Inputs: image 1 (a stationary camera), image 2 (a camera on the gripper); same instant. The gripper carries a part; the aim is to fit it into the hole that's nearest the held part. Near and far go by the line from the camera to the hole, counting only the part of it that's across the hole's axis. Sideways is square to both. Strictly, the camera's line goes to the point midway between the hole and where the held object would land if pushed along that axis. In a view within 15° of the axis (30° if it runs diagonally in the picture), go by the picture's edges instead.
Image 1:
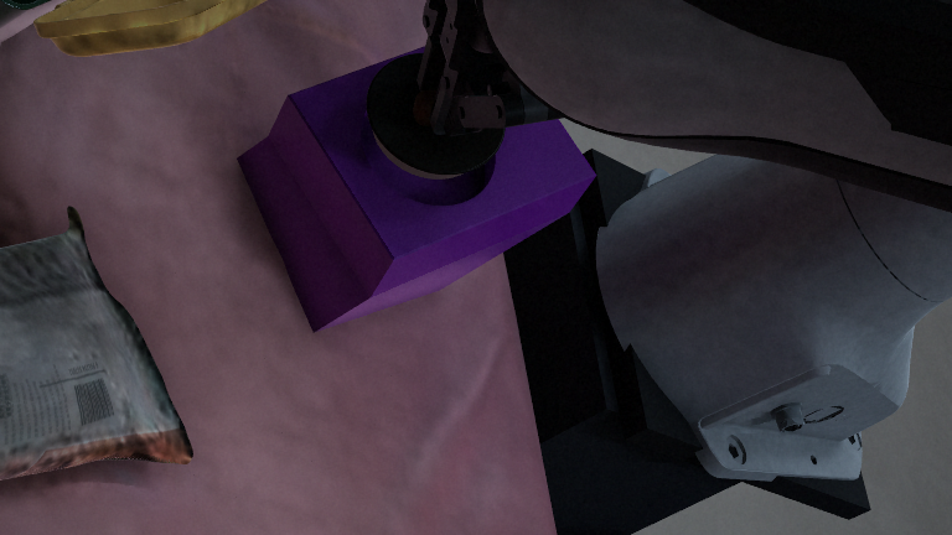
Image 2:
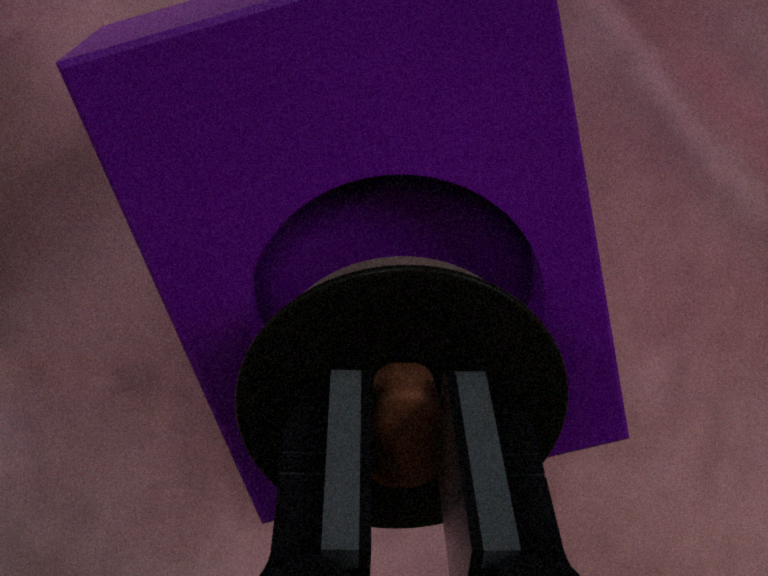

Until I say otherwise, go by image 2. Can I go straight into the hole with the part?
No. Swing the part's back end 3.5 degrees closer to the camera, pivoting on its leading end. Shift the part 0.6 mm right and 4.3 mm closer to the camera. Then push it straight in.
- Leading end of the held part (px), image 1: (428, 129)
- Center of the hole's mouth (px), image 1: (428, 144)
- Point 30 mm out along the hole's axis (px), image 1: (451, 106)
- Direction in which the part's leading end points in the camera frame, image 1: [-0.27, 0.48, 0.84]
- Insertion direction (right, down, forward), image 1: [-0.33, 0.48, 0.81]
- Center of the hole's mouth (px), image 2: (397, 315)
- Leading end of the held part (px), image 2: (399, 366)
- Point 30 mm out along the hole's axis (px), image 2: (405, 400)
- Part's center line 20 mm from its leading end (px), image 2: (404, 435)
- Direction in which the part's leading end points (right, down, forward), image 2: [-0.03, -0.52, 0.85]
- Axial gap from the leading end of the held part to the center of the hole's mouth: 12.5 mm
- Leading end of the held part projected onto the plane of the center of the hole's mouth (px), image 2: (395, 333)
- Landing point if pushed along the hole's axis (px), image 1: (419, 145)

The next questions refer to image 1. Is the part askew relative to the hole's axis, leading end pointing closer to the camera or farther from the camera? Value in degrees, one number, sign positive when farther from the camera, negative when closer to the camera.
2.1
